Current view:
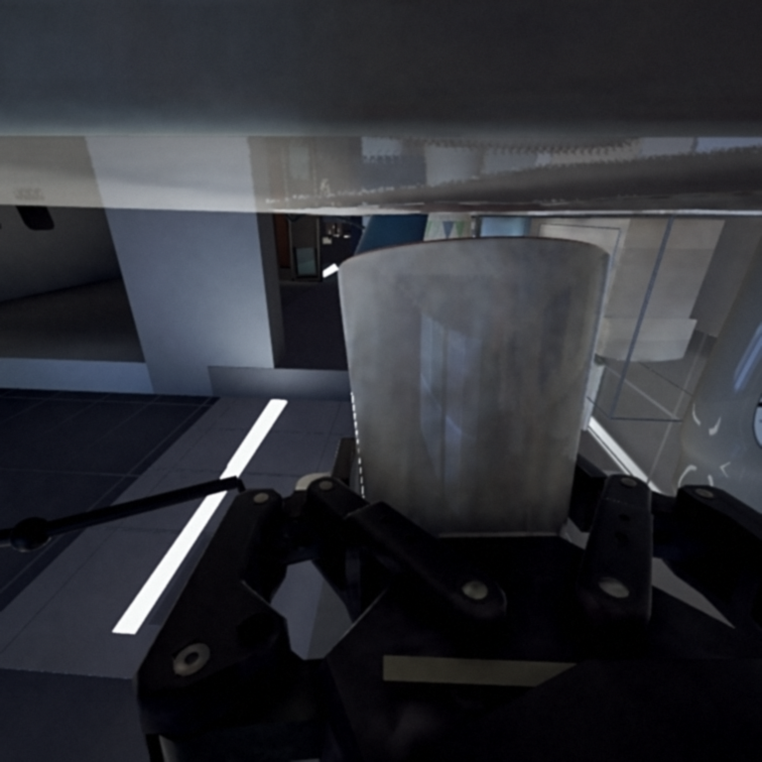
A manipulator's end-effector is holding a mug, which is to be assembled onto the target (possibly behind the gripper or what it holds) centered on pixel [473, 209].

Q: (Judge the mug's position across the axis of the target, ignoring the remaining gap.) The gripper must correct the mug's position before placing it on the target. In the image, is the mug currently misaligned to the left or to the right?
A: To the left

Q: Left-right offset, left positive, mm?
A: 1.3 mm

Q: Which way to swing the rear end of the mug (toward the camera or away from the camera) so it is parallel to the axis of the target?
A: Away

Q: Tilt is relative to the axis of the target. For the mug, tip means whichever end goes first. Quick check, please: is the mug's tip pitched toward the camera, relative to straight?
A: No
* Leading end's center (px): [463, 265]
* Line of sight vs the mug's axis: 81°
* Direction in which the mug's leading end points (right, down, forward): [-0.01, -0.99, -0.15]
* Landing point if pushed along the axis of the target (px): [469, 209]
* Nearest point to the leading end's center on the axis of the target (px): [467, 264]
